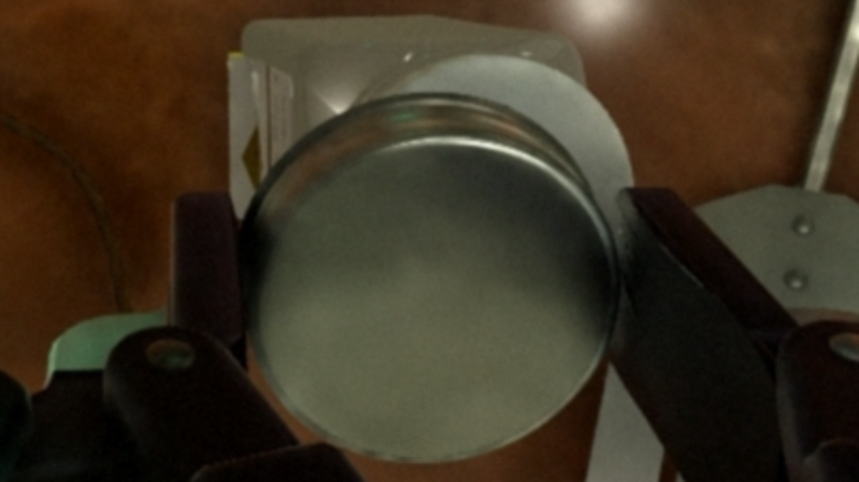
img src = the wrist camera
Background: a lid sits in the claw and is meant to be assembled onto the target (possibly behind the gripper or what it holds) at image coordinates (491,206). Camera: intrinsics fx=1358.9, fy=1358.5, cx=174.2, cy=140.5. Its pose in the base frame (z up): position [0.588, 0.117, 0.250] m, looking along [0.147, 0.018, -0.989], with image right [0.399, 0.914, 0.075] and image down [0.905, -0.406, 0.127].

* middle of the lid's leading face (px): (417, 263)
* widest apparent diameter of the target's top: 303 px
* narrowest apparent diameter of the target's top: 284 px
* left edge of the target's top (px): (341, 208)
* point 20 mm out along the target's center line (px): (544, 236)
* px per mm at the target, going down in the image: 7.6
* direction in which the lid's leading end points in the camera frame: [-0.01, -0.36, 0.93]
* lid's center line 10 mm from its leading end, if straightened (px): (439, 282)
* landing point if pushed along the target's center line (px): (395, 244)
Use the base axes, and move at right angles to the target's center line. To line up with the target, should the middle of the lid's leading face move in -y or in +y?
+y
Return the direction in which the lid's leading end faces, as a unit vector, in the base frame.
[-0.20, 0.16, -0.97]
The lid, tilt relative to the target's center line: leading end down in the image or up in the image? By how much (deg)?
up, 14.0 degrees
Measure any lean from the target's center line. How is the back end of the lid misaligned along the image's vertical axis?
Tilted down
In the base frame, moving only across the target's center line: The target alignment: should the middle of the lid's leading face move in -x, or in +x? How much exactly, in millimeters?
+x, 0.5 mm
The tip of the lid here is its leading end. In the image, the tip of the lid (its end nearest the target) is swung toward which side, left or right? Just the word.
right
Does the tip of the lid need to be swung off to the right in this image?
No.
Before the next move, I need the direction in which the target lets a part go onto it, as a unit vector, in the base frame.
[0.00, 0.00, -1.00]
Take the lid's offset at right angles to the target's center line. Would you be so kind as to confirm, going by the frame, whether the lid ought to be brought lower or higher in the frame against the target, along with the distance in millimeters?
Higher, 4.9 mm
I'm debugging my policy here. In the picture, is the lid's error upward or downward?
Downward
